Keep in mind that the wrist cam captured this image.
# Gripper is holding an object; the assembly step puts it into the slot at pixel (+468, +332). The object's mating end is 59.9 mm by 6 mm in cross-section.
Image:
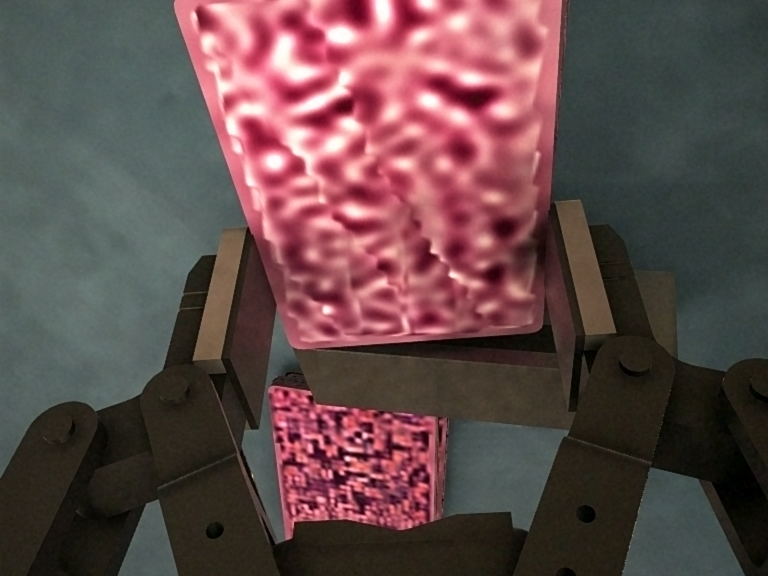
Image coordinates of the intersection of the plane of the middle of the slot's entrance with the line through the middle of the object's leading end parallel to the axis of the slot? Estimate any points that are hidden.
[415, 339]
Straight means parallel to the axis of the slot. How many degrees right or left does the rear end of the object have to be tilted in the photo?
3° left.
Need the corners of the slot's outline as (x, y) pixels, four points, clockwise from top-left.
[348, 311], [603, 328], [602, 357], [341, 337]
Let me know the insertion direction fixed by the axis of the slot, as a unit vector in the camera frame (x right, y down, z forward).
[0.16, 0.65, 0.74]
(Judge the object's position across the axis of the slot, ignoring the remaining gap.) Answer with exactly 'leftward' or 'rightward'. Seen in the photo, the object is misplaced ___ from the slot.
leftward
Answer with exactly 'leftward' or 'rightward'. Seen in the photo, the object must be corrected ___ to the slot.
rightward
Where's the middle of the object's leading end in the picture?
[414, 332]
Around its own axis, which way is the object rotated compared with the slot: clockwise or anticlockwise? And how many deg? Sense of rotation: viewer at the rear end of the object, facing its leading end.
anticlockwise, 12 degrees
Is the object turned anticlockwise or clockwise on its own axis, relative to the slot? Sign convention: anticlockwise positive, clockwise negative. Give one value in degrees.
12
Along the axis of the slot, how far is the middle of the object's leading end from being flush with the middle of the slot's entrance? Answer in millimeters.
2.6 mm
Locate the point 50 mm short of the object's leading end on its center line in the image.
[394, 169]
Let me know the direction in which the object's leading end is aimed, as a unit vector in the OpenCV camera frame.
[0.10, 0.66, 0.74]
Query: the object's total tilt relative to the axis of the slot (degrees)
3 degrees
